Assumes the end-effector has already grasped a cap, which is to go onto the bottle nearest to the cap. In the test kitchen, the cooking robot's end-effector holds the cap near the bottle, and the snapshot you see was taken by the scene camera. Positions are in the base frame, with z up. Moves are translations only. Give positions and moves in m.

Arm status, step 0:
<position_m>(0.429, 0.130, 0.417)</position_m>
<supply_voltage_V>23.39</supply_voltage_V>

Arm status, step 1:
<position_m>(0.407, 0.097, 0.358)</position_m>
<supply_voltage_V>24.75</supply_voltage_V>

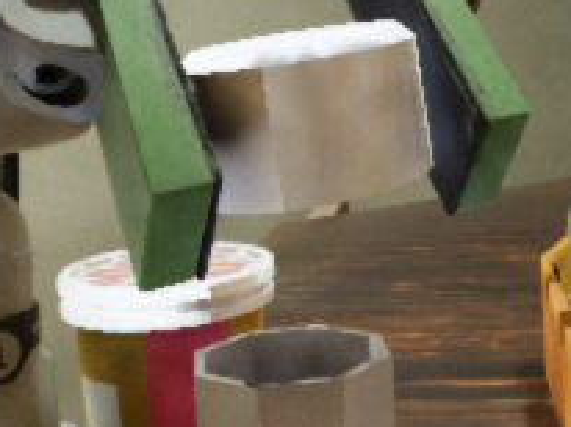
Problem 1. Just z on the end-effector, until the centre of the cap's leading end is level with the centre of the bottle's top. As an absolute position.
(0.407, 0.097, 0.336)
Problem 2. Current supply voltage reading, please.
24.75 V
